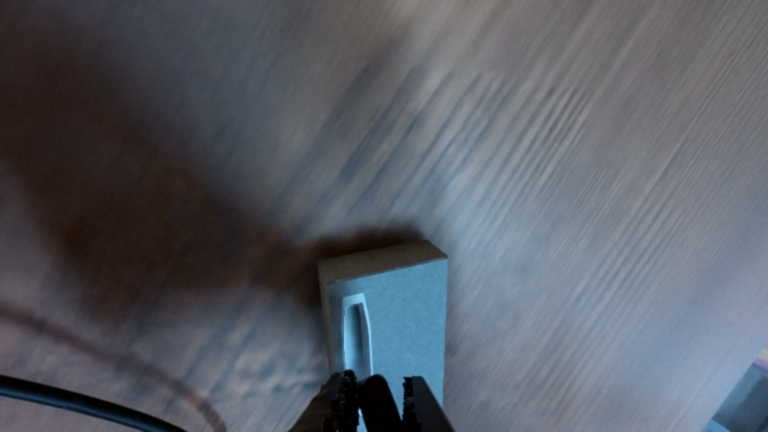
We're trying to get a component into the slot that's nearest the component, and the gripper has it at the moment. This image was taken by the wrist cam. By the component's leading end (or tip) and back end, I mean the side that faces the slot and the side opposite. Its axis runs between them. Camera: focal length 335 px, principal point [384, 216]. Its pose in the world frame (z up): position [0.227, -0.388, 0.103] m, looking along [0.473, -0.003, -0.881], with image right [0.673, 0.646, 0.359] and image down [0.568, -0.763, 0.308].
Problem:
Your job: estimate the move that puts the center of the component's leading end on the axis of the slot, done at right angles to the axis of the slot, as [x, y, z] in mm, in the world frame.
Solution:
[6.5, -3.6, 0.0]
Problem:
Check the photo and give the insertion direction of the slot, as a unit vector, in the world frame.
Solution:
[0.00, 0.00, -1.00]
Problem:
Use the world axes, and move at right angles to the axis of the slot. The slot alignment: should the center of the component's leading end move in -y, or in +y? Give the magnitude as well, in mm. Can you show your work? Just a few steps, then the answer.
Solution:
Move right ≈ 0.1 mm, along [0.50, 0.87, 0.00]
Move away from the camera ≈ 7.4 mm, along [0.87, -0.50, 0.00]
y: 0.1 × 0.87 + 7.4 × -0.5 = -3.6 mm
Final answer: 3.6 mm -y
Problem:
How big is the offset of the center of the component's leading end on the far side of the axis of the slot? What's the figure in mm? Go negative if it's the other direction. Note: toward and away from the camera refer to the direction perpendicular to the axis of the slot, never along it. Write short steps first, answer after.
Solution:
Leading end at [369, 387], slot at [358, 359]
Gap along the axis ≈ 18.7 mm
Pushed straight in, it lands at [351, 344]
Its miss has a component of 17.1 px toward the camera
Scale that way ≈ 2.31 px/mm
Offset = 17.1 / 2.31 = 7.4 mm
Final answer: -7.4
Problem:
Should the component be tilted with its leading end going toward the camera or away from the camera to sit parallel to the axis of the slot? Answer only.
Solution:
Away
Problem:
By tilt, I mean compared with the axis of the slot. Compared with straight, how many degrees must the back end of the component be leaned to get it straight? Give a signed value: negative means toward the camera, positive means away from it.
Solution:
-22°
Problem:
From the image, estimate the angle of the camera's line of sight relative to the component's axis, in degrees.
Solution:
71
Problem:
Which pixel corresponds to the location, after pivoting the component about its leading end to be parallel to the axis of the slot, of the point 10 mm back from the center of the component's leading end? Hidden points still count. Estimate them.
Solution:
[382, 418]
